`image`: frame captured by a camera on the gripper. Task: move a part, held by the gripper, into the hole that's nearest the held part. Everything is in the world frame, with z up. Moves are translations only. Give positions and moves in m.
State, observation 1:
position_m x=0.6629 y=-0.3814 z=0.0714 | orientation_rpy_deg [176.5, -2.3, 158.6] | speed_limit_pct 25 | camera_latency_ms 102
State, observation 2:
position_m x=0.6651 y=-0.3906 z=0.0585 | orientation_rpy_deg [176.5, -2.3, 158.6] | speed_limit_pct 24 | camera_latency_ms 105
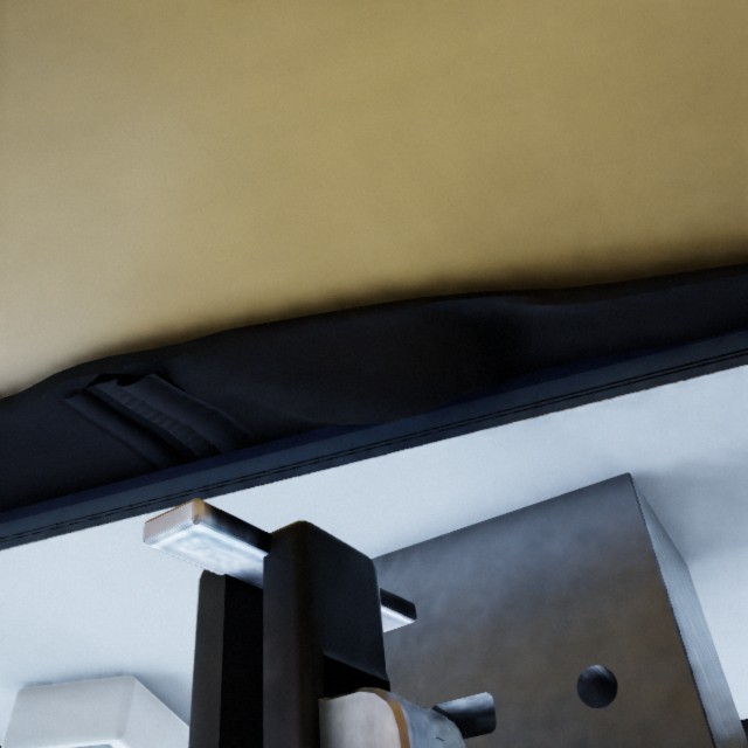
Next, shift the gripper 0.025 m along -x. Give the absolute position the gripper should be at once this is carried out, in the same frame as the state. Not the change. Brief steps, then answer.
Now at x=0.6651 y=-0.3906 z=0.0585
Move by x=-0.0250 y=0.0000 z=0.0000
x: 0.6651 - 0.0250 = 0.6401
y: -0.3906 + 0.0000 = -0.3906
z: 0.0585 + 0.0000 = 0.0585
So: x=0.6401 y=-0.3906 z=0.0585
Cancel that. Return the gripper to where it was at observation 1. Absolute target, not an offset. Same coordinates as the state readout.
x=0.6629 y=-0.3814 z=0.0714
